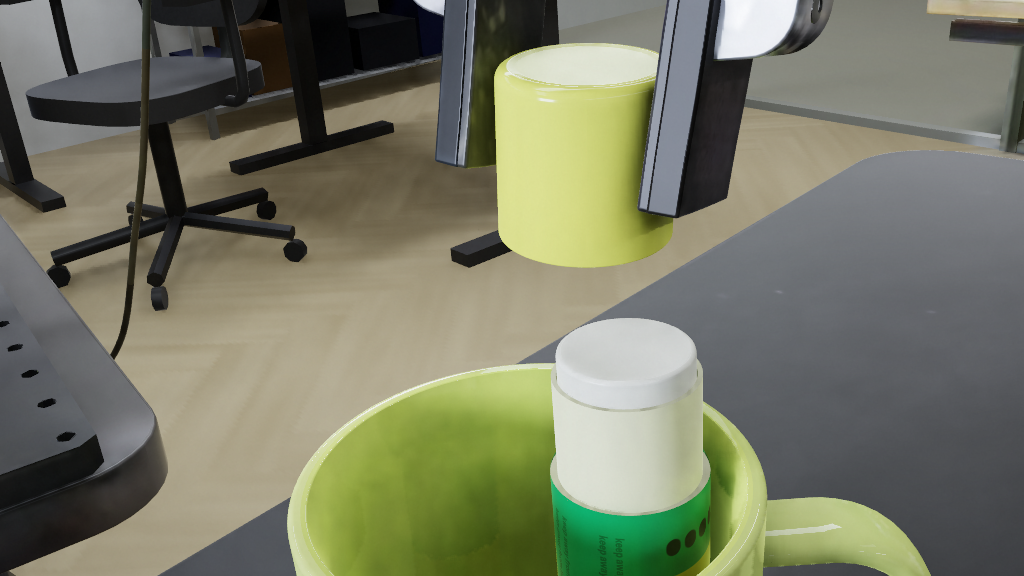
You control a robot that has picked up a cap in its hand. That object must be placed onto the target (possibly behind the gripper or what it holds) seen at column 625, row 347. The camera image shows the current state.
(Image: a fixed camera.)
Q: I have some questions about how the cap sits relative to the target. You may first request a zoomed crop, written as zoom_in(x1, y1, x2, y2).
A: zoom_in(290, 0, 850, 560)
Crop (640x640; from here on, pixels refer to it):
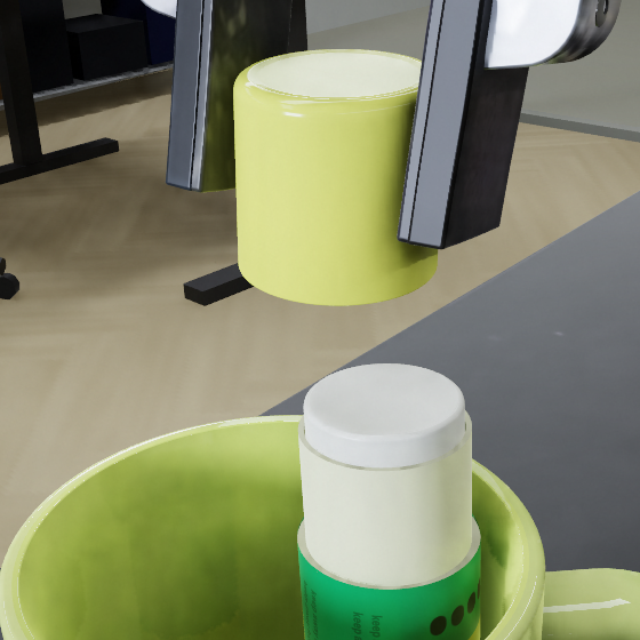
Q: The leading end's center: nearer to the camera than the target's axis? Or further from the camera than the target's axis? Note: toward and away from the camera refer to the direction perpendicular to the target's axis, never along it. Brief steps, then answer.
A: Leading end at (337, 261), target at (383, 396)
Gap along the axis ≈ 19.3 mm
Pushed straight on, it lands at (342, 372)
Its miss has a component of 25.5 px further from the camera
Scale that way ≈ 2.92 px/mm
Offset = 25.5 / 2.92 = 8.7 mm
So: further
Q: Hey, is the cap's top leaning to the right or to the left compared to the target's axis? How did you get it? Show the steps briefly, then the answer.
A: Leading end at (337, 261)
20 mm back along its center line: (338, 137)
If it were straight, that would be at (331, 135)
The difference has a component of 6.9 px to the right
At about 6.82 px/mm, that's 6.9 / 6.82 = 1.0 mm
Its top leans asin(1.0 / 20) = 3° that way, so its leading end points to the left
So: right
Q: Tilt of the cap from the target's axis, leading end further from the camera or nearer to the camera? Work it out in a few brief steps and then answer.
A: Leading end at (337, 261)
20 mm back along its center line: (338, 137)
If it were straight, that would be at (331, 135)
The difference has a component of 2.2 px nearer to the camera
At about 1.78 px/mm, that's 2.2 / 1.78 = 1.2 mm
Its top leans asin(1.2 / 20) = 3° that way, so its leading end points further from the camera
So: further
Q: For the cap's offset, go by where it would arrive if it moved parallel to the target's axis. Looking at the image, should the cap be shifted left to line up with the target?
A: No
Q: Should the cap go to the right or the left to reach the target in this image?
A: The right
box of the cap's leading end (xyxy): [238, 223, 436, 306]
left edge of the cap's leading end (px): (238, 261)
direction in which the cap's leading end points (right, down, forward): [0.03, 0.88, 0.47]
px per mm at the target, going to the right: 6.5
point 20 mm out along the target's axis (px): (379, 276)
